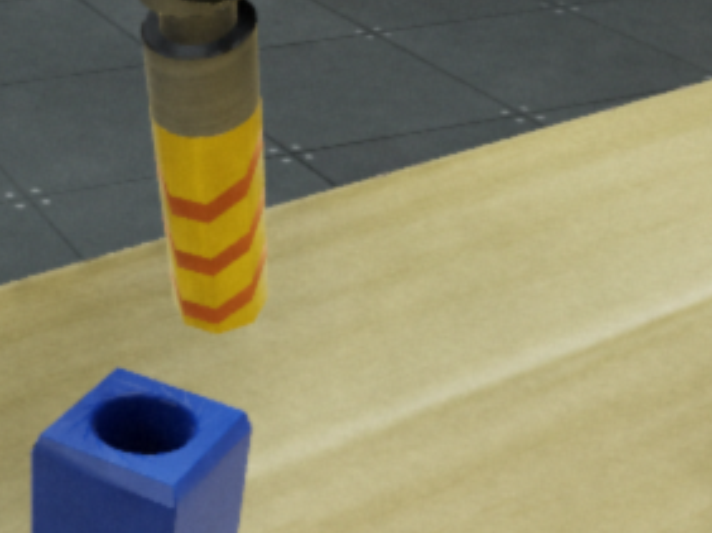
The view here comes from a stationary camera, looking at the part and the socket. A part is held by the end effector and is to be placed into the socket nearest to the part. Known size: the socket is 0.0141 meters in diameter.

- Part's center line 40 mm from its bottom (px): (199,32)
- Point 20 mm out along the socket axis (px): (152,300)
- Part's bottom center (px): (220,300)

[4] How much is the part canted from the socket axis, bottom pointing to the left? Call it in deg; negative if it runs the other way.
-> -8.0

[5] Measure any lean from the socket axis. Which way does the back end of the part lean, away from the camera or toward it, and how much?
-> Toward the camera, 17.5 degrees.
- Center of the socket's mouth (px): (144,422)
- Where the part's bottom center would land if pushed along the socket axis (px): (205,442)
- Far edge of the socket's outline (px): (147,393)

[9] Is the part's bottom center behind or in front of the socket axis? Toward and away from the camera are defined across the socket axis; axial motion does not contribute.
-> In front

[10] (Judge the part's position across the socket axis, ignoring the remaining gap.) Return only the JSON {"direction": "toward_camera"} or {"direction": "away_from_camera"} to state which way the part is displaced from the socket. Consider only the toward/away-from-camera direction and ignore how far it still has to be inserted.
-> {"direction": "toward_camera"}
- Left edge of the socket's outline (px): (92,418)
